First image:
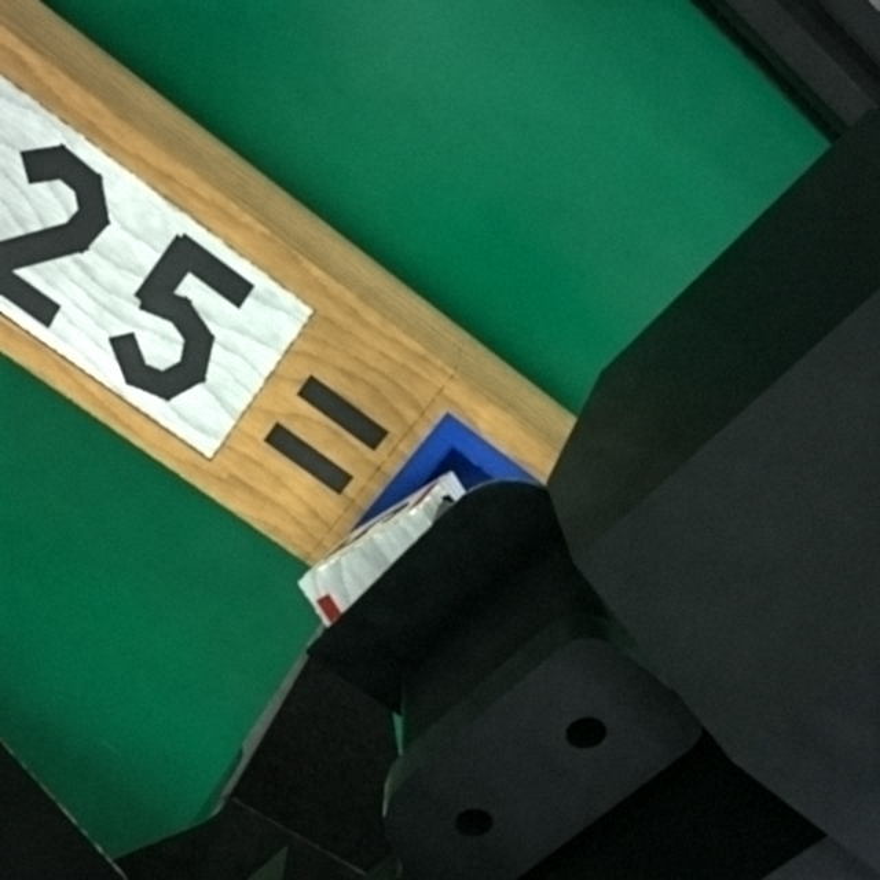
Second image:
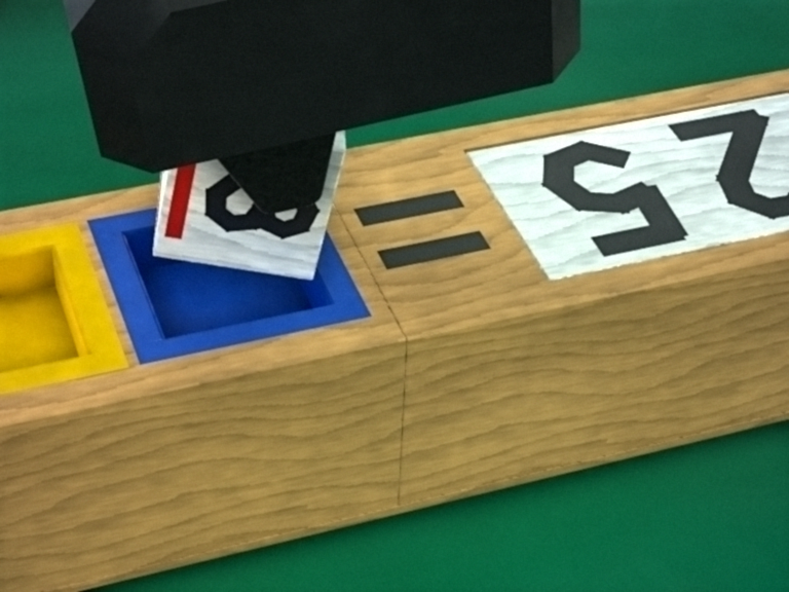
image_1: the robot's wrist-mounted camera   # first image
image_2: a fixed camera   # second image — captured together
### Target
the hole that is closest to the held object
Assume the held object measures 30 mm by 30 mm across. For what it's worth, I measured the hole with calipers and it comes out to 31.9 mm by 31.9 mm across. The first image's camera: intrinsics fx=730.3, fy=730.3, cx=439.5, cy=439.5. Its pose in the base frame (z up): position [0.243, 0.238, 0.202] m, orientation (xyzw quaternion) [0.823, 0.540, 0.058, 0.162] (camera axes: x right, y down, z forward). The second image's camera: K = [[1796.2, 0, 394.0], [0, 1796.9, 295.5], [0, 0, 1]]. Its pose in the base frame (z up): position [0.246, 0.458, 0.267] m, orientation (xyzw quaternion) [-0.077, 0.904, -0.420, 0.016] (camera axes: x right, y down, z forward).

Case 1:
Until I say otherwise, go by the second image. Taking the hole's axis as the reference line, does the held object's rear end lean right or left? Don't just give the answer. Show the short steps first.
Leading end at [235, 221]
10 mm back along its center line: [244, 179]
If it were straight, that would be at [233, 179]
The difference has a component of 10.4 px right
At about 5.33 px/mm, that's 10.4 / 5.33 = 2.0 mm
Its rear end leans asin(2.0 / 10) = 12° that way, so its leading end points left
=> right

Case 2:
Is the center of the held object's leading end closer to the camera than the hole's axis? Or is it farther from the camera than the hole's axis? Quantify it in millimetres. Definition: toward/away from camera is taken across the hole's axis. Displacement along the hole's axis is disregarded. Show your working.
The second image: leading end at [235, 221], hole at [225, 267]
The first image: leading end at [434, 557], hole at [464, 537]
Let g be the gap along the axis, d the offset away from the second image's camera, and s the offset to the right in the second image
s ≈ 2.1 mm
In the second image it looks 8.8 mm out along the axis: 0.77 g + 0.63 d = 8.8
In the first image it looks -6.5 mm across the axis (right is positive): -0.73 d - 0.68 s = -6.5
Solving: g = 5.7 mm, d = 6.9 mm
=> 6.9 mm farther

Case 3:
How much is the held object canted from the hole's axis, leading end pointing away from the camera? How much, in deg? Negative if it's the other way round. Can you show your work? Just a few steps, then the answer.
Leading end at [235, 221]
10 mm back along its center line: [244, 179]
If it were straight, that would be at [233, 179]
The difference has a component of 0.5 px farther from the camera
At about 3.18 px/mm, that's 0.5 / 3.18 = 0.2 mm
Its rear end leans asin(0.2 / 10) = 1° that way, so its leading end points closer to the camera
=> -1

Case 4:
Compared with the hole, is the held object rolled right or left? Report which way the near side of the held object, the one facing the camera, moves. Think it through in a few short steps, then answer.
Across its leading end, its midline runs from [157, 208] to [311, 233]
Matched to the hole, that would run from [159, 223] to [308, 218]
So it's rolled about 18° left
=> left
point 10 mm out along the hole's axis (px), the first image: [462, 558]
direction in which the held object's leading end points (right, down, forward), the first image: [0.21, -0.18, 0.96]
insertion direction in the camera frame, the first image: [0.08, -0.33, 0.94]
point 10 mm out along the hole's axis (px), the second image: [224, 225]
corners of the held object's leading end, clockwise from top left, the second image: [161, 163], [311, 188], [312, 281], [152, 256]
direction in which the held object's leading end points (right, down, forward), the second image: [-0.23, 0.76, 0.60]
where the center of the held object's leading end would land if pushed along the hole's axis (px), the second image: [235, 244]
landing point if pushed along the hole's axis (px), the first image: [436, 546]
